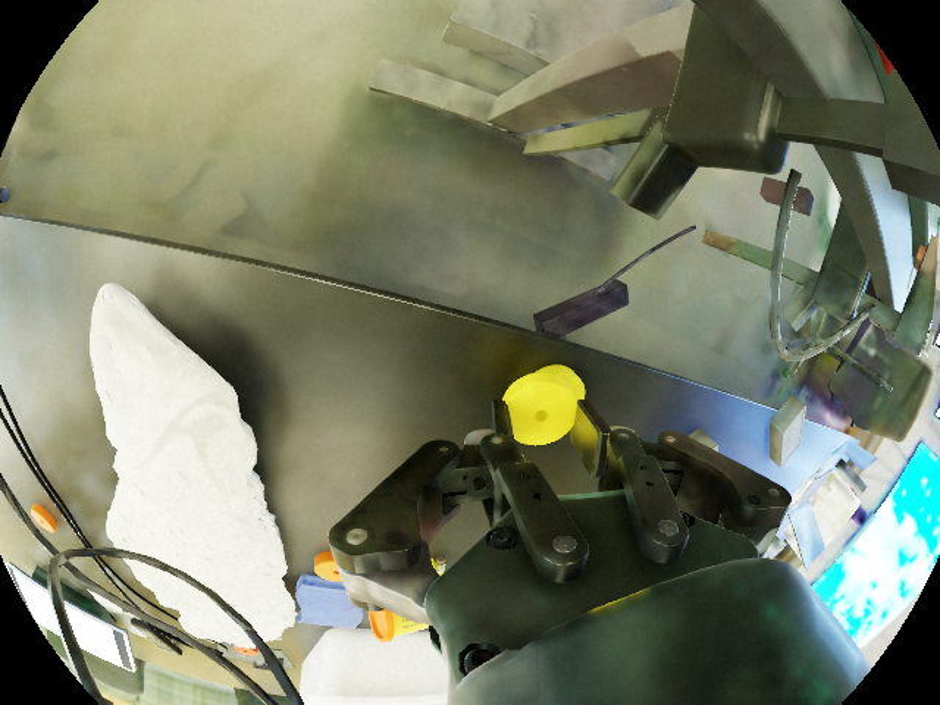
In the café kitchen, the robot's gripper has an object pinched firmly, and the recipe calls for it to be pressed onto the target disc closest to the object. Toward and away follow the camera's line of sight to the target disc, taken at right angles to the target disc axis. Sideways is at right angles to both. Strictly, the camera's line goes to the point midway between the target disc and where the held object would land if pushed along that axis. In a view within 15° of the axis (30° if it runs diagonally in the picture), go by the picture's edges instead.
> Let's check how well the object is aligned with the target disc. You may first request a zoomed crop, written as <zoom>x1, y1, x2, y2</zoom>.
<zoom>450, 310, 650, 510</zoom>
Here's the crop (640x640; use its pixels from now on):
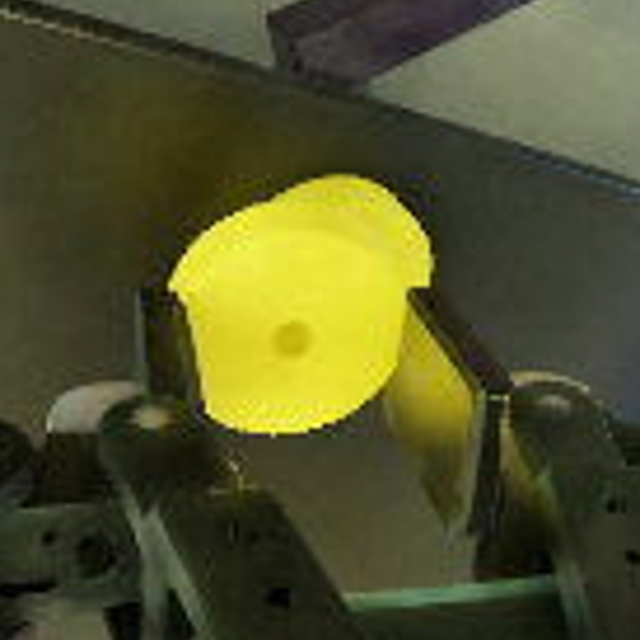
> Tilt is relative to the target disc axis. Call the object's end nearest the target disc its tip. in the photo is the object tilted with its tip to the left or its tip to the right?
right
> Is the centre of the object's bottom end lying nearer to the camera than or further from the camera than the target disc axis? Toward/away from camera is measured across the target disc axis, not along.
Nearer
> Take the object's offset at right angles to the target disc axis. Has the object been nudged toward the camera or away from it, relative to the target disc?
Toward it
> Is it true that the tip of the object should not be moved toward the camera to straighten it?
No
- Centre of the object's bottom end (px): [280, 301]
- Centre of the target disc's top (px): [340, 299]
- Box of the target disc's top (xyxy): [241, 206, 433, 383]
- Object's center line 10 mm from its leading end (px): [291, 337]
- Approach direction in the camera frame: [-0.23, -0.46, 0.86]
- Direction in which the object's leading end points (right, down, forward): [-0.01, -0.41, 0.91]
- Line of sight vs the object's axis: 34°
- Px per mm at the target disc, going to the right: 6.0
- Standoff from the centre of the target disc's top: 7 mm
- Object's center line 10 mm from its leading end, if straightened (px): [305, 340]
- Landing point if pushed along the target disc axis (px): [263, 276]
